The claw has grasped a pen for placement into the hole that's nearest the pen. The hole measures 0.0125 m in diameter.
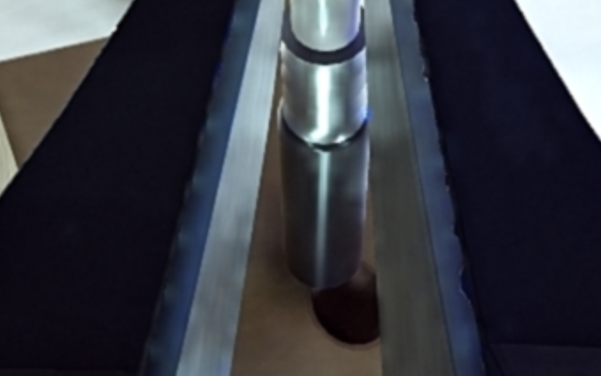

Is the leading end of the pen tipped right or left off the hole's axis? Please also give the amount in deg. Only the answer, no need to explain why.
right, 16 deg

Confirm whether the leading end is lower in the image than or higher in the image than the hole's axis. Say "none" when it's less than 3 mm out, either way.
higher

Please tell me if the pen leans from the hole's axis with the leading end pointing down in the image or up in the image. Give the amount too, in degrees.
down, 1 deg

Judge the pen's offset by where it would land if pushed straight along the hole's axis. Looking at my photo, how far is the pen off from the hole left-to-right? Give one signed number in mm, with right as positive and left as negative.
-5 mm

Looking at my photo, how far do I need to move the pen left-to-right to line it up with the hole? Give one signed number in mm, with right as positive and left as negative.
+5 mm
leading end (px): (323, 254)
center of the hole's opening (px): (351, 302)
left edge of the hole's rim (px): (311, 297)
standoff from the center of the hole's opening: 2 mm
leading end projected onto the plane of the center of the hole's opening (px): (320, 259)
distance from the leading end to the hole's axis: 8 mm
